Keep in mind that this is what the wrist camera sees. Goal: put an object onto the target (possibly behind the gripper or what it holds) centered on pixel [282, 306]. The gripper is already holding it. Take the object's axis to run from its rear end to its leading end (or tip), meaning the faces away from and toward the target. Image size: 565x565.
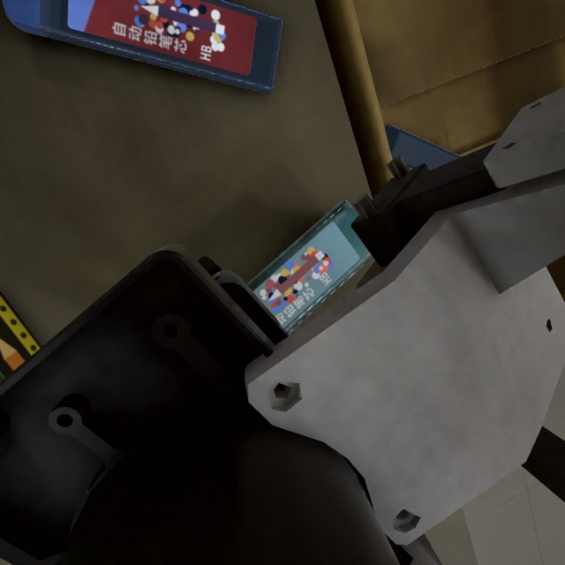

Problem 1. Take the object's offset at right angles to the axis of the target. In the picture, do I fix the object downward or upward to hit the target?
Fix it downward in the picture.
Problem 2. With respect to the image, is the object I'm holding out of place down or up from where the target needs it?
up
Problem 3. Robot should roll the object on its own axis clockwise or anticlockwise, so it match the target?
anticlockwise
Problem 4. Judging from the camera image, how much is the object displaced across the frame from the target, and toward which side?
4.7 mm toward the left
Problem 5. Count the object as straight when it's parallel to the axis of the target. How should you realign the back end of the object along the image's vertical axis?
Tilt it down
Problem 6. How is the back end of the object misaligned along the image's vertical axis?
Tilted up
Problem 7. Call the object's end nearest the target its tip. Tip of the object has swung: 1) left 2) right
1
